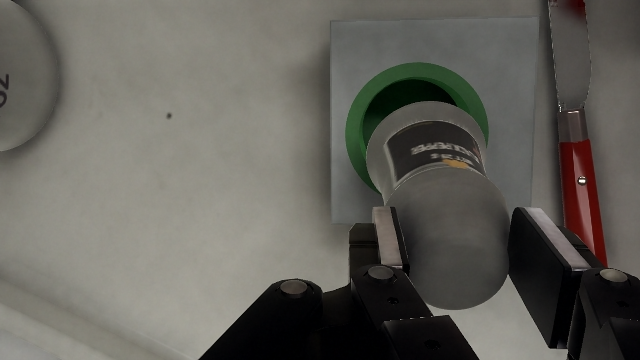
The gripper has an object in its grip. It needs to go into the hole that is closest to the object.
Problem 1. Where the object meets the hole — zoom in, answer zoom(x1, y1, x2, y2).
zoom(310, 40, 600, 330)
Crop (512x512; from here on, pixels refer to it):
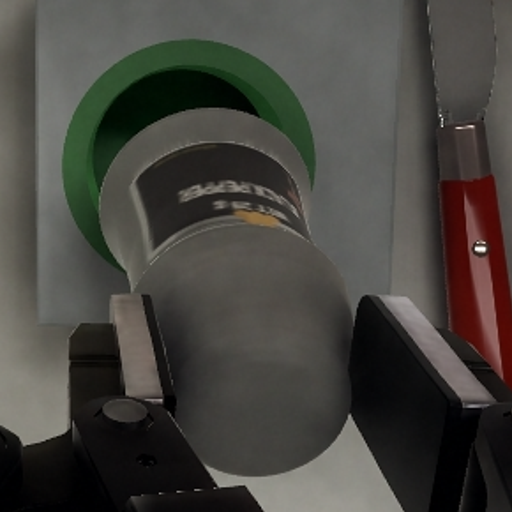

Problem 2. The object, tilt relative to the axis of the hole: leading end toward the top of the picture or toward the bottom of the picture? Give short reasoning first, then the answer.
Leading end at (203,203)
50 mm back along its center line: (240,339)
If it were straight, that would be at (223,233)
The difference has a component of 110.2 px toward the bottom of the picture
At about 5.88 px/mm, that's 110.2 / 5.88 = 18.7 mm
Its rear end leans asin(18.7 / 50) = 22° that way, so its leading end points toward the top of the picture
Answer: Up

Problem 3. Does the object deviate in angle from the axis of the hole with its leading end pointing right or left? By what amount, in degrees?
Left, 4°

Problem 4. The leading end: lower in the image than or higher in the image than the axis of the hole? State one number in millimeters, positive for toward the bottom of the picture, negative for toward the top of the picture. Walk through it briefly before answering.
Leading end at (203,203), hole at (187,166)
Gap along the axis ≈ 24.9 mm
Pushed straight in, it lands at (196,192)
Its miss has a component of 25.8 px toward the bottom of the picture
Scale that way ≈ 4.24 px/mm
Offset = 25.8 / 4.24 = 6.1 mm
Answer: 6.1
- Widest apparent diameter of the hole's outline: 204 px
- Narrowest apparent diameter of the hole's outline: 199 px
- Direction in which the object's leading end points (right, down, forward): [0.03, -0.50, 0.86]
